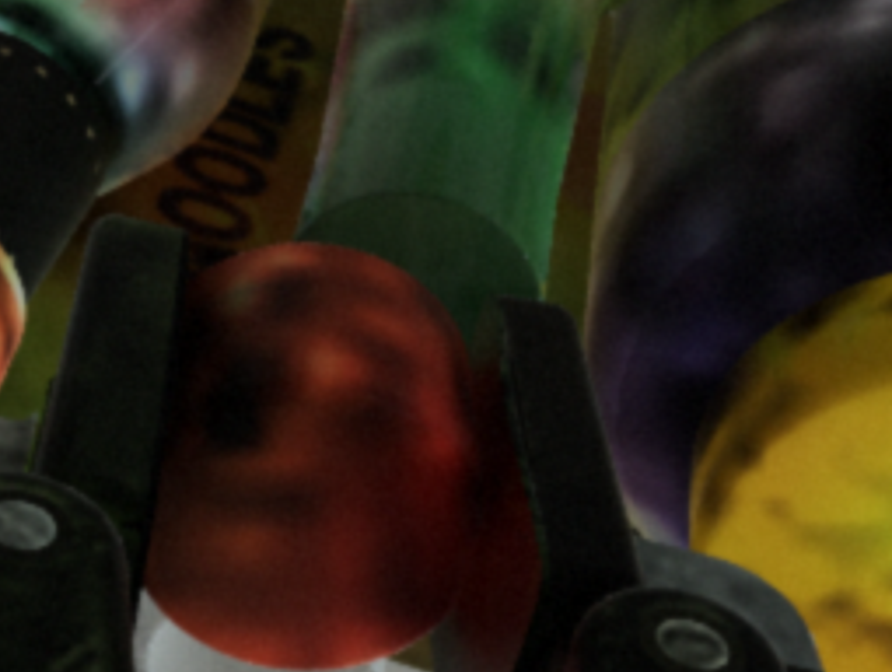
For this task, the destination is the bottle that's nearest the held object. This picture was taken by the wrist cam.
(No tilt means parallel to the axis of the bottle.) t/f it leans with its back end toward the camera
true
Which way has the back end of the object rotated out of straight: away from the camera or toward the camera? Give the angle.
Toward the camera, 6°
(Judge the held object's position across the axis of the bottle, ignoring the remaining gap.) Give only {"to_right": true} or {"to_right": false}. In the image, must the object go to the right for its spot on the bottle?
{"to_right": true}
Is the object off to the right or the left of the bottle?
It's off to the left.
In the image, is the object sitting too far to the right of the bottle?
No
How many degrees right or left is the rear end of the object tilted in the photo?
8° right.
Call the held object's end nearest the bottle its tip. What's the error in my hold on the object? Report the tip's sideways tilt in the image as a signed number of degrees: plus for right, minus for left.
-8°
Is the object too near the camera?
Yes
